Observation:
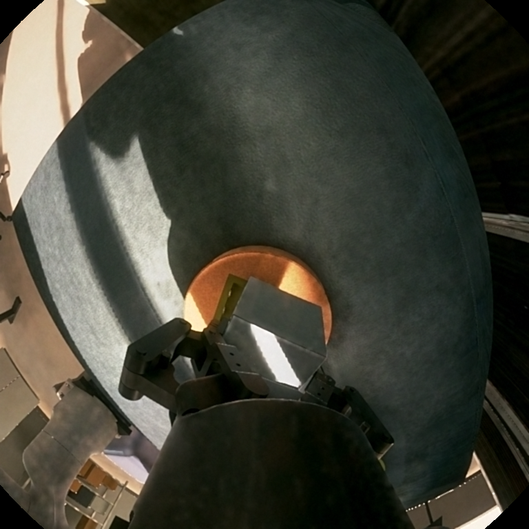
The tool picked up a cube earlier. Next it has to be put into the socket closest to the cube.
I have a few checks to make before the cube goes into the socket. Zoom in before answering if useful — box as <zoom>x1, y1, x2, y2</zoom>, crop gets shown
<zoom>170, 210, 380, 420</zoom>
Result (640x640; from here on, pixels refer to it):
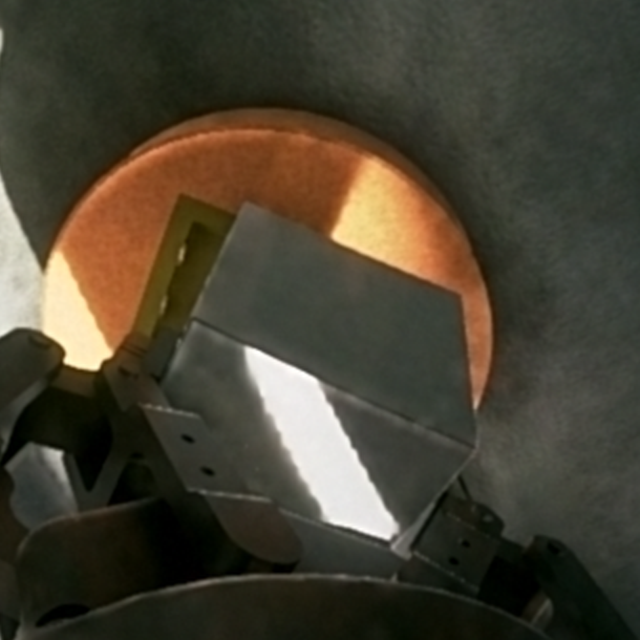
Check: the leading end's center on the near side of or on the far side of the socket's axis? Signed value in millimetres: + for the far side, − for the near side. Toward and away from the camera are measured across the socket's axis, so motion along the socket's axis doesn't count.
-20.0
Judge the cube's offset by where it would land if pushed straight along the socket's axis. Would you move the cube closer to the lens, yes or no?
No
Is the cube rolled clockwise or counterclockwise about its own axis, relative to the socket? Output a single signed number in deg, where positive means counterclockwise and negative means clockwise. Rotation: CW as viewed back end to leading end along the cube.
-2
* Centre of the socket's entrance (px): (258, 353)
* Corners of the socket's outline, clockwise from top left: (192, 219), (402, 303), (316, 465), (130, 393)
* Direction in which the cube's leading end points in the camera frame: [0.10, -0.28, 0.95]
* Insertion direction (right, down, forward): [0.10, -0.26, 0.96]
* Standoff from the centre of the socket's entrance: 21.1 mm
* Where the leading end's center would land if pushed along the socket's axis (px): (311, 312)
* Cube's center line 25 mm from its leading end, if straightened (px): (300, 387)
